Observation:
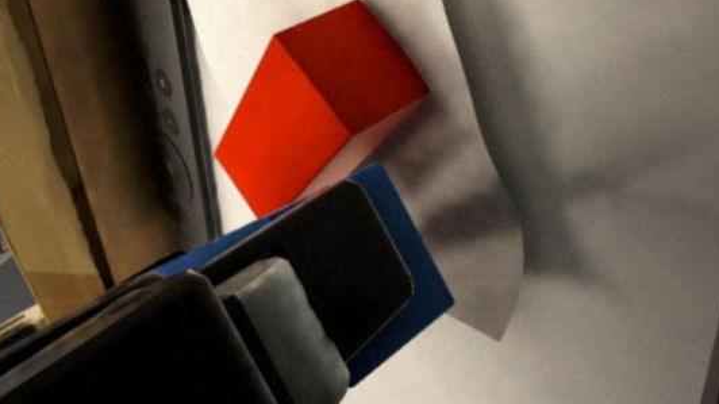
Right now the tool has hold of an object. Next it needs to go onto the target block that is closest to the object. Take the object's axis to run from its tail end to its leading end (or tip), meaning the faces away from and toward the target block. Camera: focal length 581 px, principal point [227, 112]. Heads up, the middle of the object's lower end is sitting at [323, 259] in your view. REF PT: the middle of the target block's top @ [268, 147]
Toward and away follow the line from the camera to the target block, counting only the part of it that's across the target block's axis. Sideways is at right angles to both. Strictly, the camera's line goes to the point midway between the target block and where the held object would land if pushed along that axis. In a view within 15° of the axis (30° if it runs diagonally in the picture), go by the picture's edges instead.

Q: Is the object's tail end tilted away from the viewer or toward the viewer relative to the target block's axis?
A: toward

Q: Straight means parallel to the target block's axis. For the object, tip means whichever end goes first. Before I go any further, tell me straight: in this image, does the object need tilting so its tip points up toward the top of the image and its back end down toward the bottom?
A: Yes

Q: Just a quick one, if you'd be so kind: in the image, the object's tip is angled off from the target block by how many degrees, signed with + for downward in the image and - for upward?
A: +4°

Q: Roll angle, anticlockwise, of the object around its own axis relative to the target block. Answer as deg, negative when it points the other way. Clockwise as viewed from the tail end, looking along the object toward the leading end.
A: -11

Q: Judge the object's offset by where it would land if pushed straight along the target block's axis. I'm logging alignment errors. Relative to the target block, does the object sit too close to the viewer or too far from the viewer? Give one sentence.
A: It sits too close to the viewer.

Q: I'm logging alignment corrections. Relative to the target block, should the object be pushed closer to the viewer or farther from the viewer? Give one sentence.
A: It should be pushed farther from the viewer.

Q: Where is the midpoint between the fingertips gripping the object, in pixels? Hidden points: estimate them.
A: [282, 253]

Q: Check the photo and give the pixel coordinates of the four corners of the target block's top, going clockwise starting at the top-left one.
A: [271, 31], [353, 137], [265, 233], [211, 153]

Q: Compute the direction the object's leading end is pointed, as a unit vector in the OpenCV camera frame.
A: [0.77, -0.26, 0.58]

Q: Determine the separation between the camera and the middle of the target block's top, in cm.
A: 14.4 cm

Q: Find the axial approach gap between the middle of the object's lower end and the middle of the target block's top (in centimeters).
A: 0.75 cm

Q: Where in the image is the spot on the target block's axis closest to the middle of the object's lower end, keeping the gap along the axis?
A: [244, 160]

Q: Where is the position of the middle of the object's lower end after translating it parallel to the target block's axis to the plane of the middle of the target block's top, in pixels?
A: [347, 243]

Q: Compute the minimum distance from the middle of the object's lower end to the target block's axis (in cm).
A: 2.96 cm
